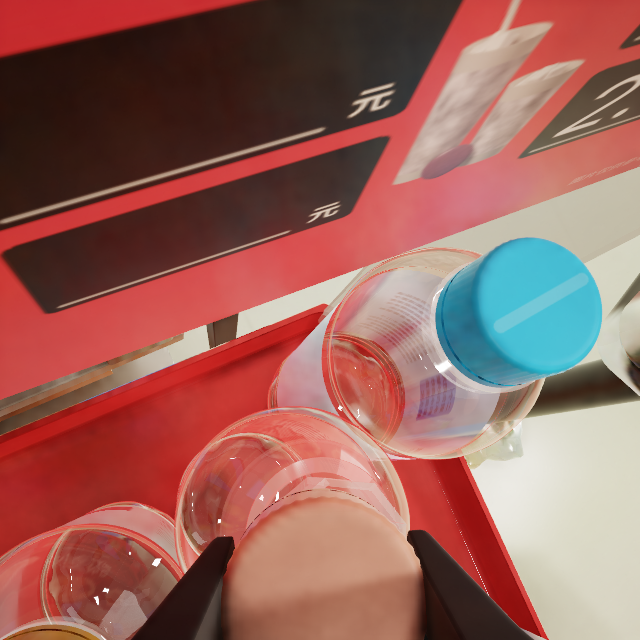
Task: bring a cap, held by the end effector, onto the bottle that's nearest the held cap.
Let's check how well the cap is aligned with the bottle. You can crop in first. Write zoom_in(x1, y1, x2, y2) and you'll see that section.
zoom_in(180, 340, 480, 640)
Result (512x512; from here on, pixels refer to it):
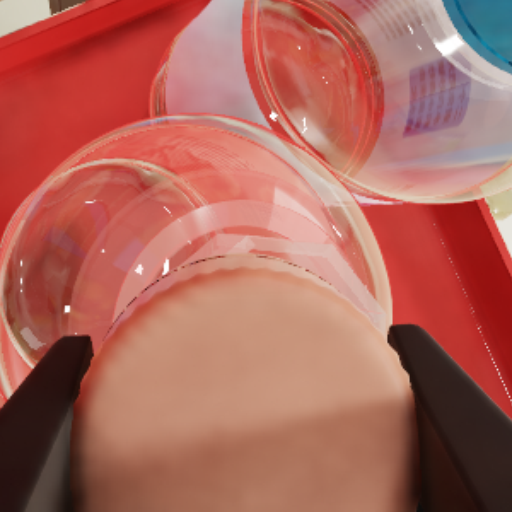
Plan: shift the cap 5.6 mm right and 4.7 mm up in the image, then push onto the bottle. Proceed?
Not yet. Swing the cap's back end 10.0° right, pivoting on its leading end. Then make that move, and push it straight on.
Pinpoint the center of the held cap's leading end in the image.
(239, 410)
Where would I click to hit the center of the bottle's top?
(280, 351)
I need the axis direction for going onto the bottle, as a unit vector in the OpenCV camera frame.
[-0.20, 0.22, 0.96]
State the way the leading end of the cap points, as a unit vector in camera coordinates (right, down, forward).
[-0.03, 0.20, 0.98]
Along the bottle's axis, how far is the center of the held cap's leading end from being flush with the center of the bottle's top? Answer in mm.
Unclear when looking along the axis: about 4 to 18 mm. A side view would settle it.
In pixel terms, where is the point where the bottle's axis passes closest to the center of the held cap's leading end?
(295, 357)
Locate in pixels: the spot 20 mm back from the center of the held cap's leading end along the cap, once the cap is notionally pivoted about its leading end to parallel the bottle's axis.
(290, 449)
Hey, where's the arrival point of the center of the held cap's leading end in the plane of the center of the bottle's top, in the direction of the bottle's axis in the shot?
(227, 400)
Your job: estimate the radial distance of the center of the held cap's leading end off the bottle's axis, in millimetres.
7.3 mm
